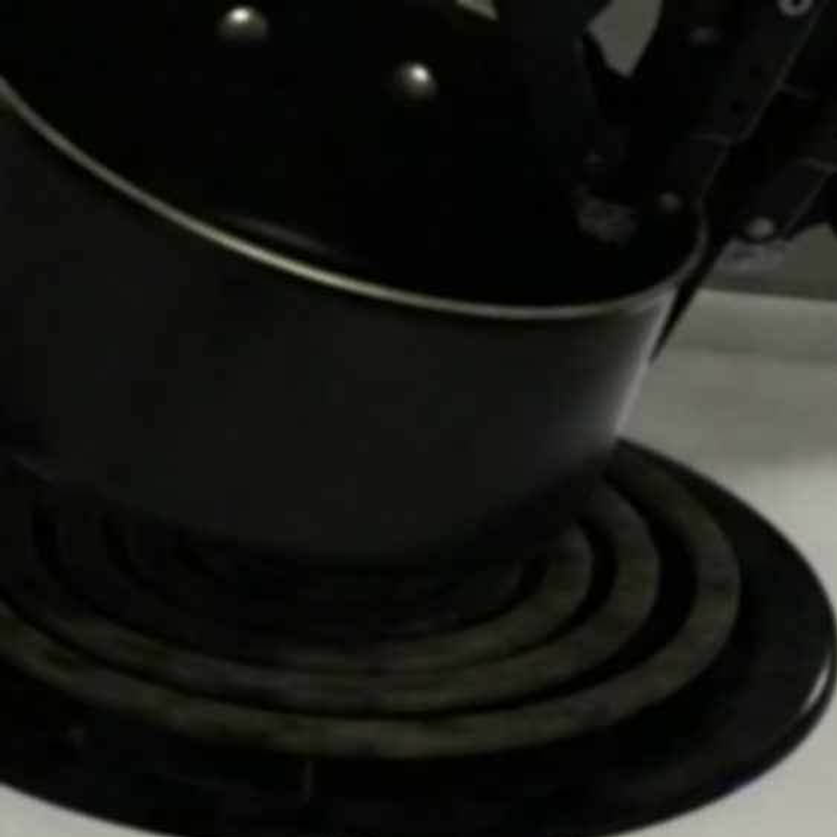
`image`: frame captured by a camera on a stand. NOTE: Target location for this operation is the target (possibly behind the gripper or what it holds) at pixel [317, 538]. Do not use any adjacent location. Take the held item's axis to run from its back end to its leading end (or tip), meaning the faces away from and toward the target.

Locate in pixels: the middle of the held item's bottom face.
[234, 403]
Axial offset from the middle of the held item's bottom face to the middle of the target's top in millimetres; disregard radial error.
28.4 mm
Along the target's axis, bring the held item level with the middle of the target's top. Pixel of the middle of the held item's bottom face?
[225, 540]
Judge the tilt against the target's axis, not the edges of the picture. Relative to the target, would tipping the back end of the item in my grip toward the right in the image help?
No
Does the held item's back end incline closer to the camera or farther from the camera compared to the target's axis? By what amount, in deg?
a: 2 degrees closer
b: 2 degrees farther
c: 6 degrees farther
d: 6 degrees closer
a
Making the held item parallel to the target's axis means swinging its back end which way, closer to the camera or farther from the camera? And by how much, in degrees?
2 degrees farther
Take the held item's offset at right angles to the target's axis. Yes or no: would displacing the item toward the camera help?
No
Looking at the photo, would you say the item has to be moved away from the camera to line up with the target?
Yes
